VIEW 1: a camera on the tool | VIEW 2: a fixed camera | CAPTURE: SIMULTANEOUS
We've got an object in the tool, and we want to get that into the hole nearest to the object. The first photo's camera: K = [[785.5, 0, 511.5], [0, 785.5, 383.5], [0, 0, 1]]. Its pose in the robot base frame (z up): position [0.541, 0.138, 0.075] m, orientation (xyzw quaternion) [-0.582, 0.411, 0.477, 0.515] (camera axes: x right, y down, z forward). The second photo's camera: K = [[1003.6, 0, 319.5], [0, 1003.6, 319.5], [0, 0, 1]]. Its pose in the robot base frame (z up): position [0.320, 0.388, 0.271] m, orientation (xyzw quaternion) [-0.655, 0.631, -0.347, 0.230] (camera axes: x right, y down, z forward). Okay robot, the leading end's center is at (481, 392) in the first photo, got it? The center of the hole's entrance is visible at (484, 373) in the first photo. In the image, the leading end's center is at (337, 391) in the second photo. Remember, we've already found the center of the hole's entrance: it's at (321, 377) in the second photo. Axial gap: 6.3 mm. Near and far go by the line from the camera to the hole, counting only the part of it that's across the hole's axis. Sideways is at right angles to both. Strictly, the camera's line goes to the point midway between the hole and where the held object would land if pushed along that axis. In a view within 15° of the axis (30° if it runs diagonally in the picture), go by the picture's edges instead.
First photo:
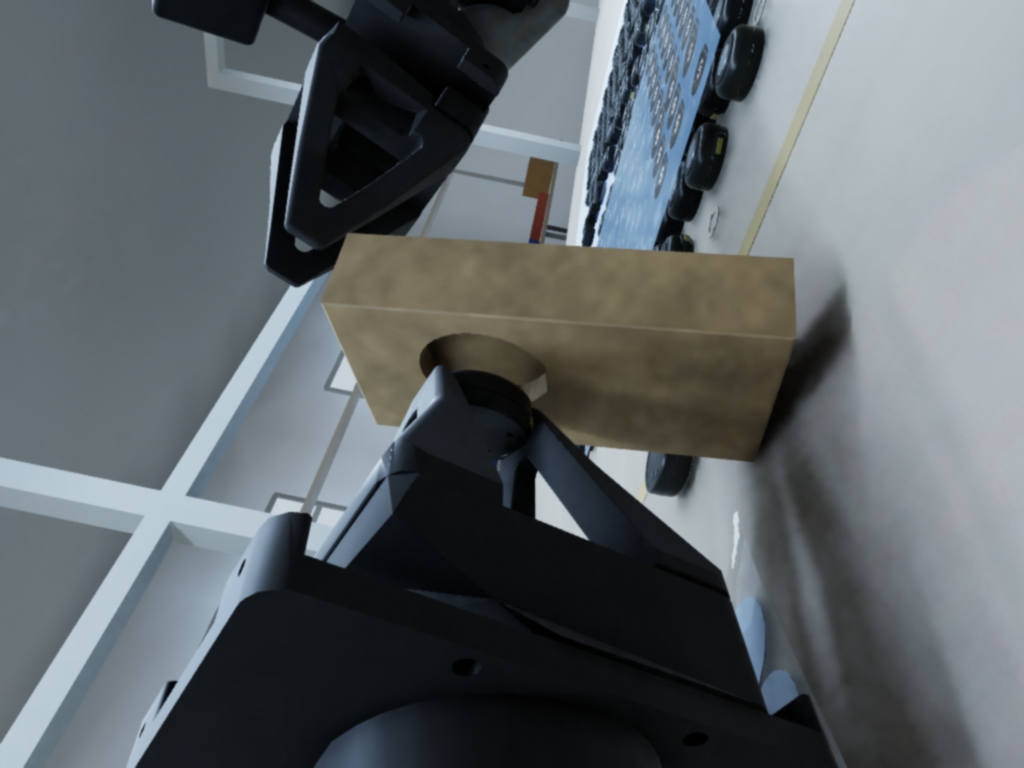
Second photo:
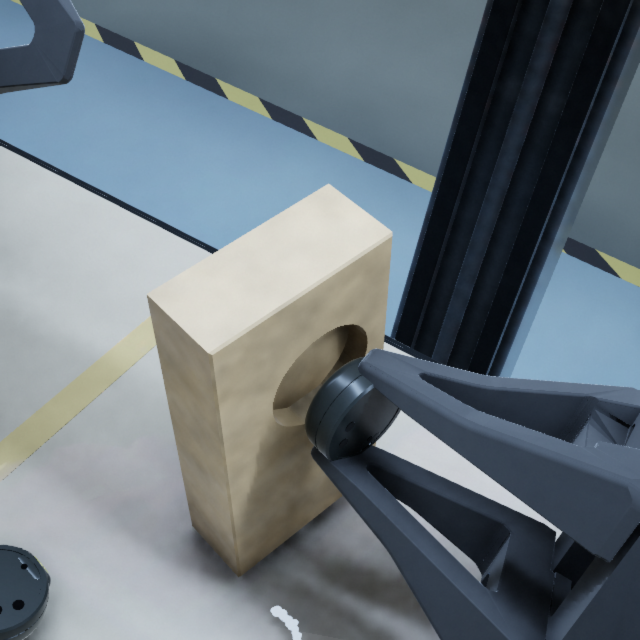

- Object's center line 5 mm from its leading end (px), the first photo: (477, 408)
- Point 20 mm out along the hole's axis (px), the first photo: (469, 437)
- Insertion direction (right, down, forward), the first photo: [0.17, -0.82, 0.54]
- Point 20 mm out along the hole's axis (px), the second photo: (371, 422)
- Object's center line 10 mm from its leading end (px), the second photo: (362, 414)
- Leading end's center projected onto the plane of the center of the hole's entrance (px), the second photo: (321, 377)
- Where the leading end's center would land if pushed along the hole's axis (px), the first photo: (485, 373)
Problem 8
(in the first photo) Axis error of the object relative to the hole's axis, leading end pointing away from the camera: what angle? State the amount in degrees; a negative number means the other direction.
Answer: 0
